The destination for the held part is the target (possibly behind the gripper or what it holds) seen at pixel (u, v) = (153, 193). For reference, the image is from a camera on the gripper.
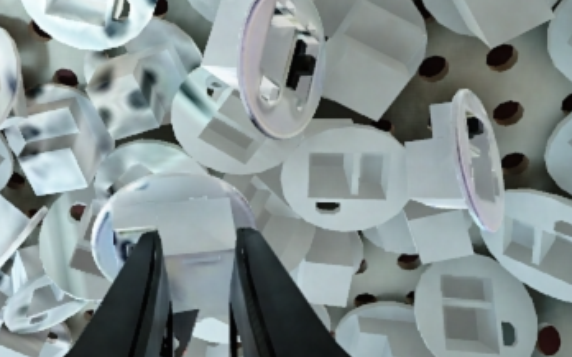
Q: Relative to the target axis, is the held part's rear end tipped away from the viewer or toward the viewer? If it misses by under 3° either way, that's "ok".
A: Toward
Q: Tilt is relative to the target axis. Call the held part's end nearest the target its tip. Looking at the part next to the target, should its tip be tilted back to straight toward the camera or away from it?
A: Its tip should be tilted back toward the camera.
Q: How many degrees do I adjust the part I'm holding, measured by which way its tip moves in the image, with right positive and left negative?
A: 11°
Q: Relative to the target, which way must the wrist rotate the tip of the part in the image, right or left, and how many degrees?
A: Right, 11 degrees
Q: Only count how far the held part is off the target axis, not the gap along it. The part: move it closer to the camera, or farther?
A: Farther
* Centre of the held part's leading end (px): x=174, y=232
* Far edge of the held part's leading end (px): x=160, y=290
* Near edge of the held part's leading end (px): x=191, y=166
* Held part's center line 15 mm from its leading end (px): x=179, y=293
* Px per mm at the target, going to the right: 3.7
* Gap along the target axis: 29 mm
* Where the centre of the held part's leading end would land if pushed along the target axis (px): x=192, y=148
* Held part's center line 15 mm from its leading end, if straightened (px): x=162, y=294
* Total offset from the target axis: 19 mm
